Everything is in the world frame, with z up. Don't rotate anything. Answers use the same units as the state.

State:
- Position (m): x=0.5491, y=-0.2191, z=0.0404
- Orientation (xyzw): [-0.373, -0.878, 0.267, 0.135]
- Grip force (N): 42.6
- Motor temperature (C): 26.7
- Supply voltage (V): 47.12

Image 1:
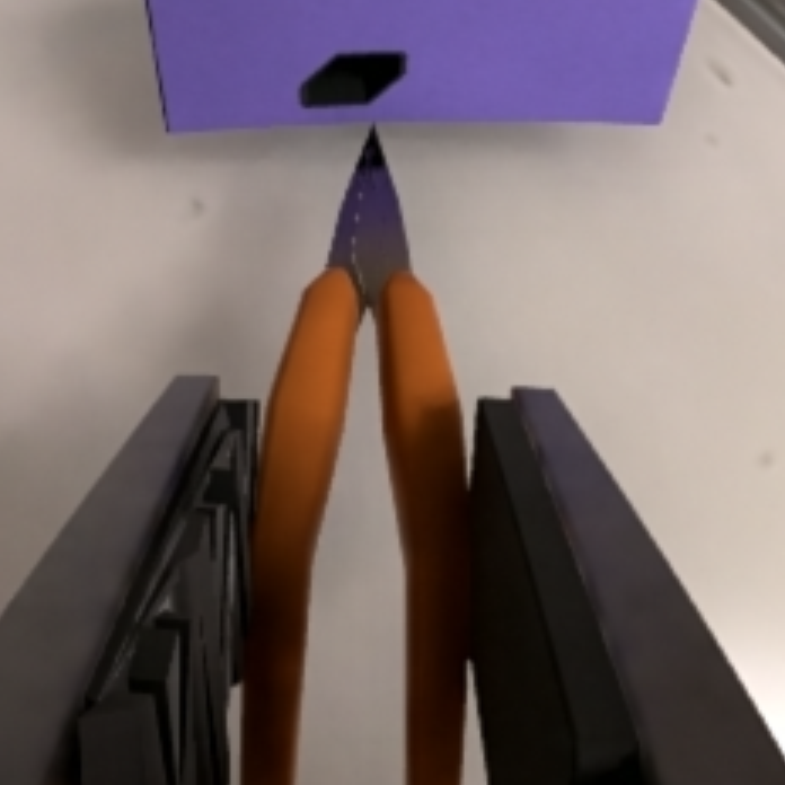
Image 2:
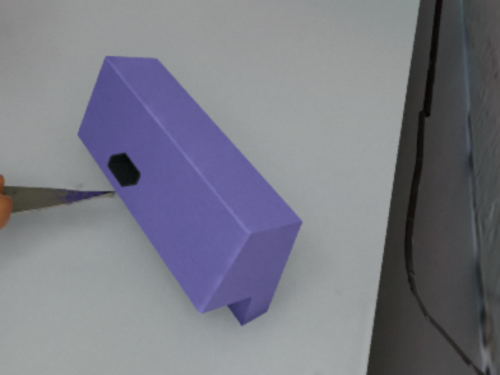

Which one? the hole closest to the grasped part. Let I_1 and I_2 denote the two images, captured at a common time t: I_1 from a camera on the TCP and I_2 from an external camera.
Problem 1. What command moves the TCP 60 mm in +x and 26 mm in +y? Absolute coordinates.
x=0.6091, y=-0.1931, z=0.0404
